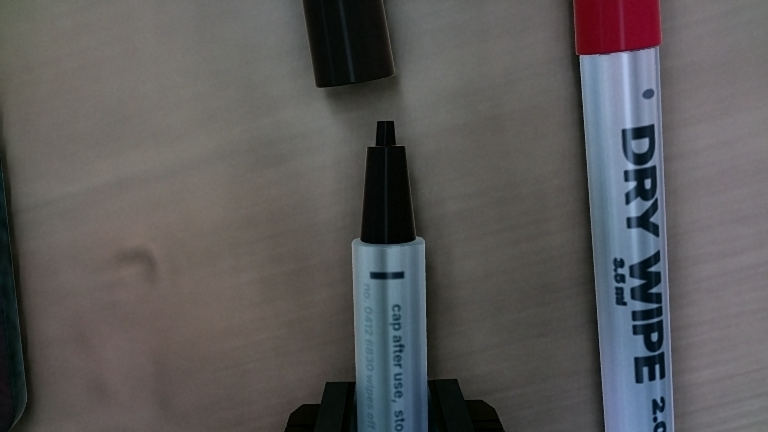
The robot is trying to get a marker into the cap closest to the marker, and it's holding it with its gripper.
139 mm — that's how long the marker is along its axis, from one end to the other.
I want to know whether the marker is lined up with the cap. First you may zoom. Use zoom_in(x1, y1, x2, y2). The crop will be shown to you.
zoom_in(270, 70, 500, 300)
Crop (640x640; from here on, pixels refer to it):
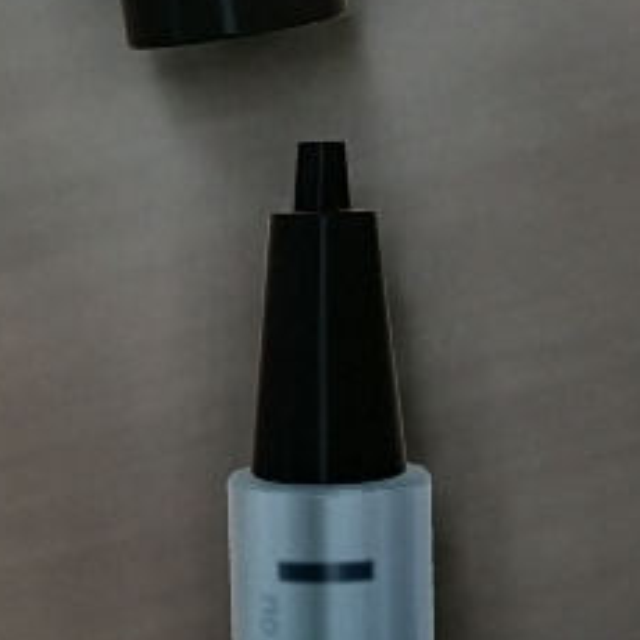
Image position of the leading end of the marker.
(320, 141)
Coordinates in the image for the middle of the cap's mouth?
(238, 31)
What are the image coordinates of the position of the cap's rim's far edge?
(239, 26)
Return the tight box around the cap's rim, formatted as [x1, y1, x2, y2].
[143, 15, 333, 48]
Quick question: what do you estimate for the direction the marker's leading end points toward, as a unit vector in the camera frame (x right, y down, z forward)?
[-0.02, -0.99, -0.13]
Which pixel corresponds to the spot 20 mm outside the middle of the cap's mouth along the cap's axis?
(282, 293)
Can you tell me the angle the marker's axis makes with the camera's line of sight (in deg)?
90
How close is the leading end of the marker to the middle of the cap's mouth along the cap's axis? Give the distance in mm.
9 mm
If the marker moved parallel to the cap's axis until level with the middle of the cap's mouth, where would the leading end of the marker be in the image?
(301, 22)
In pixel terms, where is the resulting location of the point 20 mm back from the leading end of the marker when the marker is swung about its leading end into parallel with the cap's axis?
(362, 400)
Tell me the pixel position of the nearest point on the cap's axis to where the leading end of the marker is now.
(258, 148)
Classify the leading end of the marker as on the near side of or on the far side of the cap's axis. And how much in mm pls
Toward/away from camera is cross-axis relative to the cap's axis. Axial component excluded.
Hard to tell from this view: probably between 15 mm to the near side and 1 mm to the far side. I'd look again from closer, or from another side.
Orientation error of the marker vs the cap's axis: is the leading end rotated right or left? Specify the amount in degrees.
8° right
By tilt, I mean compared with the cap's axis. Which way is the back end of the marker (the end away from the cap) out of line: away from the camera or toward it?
Toward it
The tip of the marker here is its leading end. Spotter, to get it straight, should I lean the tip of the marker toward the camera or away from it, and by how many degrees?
Toward the camera, 7°
